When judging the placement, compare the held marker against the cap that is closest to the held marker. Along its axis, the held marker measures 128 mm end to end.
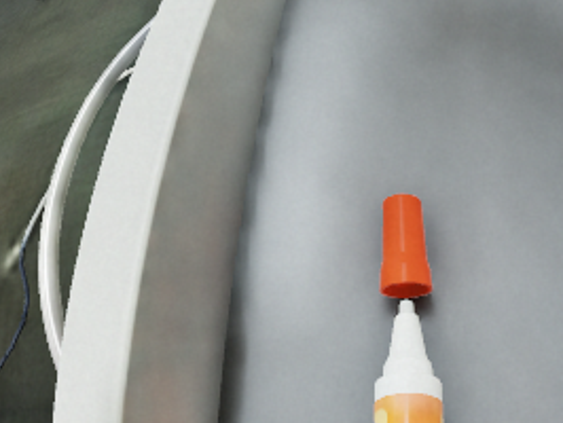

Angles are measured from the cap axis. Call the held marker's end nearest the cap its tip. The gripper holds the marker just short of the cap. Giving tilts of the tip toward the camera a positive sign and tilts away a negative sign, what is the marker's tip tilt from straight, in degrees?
-16°

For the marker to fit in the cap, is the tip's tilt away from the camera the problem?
Yes

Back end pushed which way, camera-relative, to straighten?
Away from the camera.

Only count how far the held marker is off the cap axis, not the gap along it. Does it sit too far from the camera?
No.

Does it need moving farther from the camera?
Yes.
